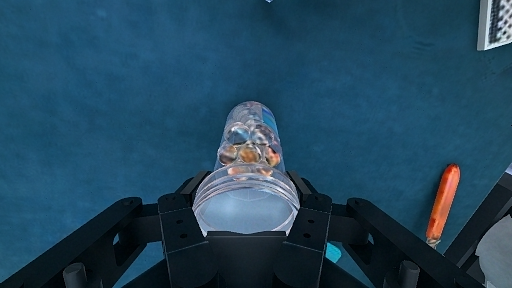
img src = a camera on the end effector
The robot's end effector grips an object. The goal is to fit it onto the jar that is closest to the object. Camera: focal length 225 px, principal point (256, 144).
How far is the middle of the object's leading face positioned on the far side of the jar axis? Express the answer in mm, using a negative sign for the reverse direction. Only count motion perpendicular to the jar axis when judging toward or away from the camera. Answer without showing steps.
+0.7
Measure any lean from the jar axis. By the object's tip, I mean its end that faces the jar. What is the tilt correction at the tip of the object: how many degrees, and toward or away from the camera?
9° away from the camera
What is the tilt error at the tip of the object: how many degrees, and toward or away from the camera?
9° toward the camera
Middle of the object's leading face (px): (247, 203)
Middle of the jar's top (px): (249, 171)
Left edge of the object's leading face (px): (195, 205)
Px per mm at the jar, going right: 1.5
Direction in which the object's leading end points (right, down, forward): [-0.04, -0.51, 0.86]
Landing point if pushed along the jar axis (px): (246, 172)
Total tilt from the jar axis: 9°
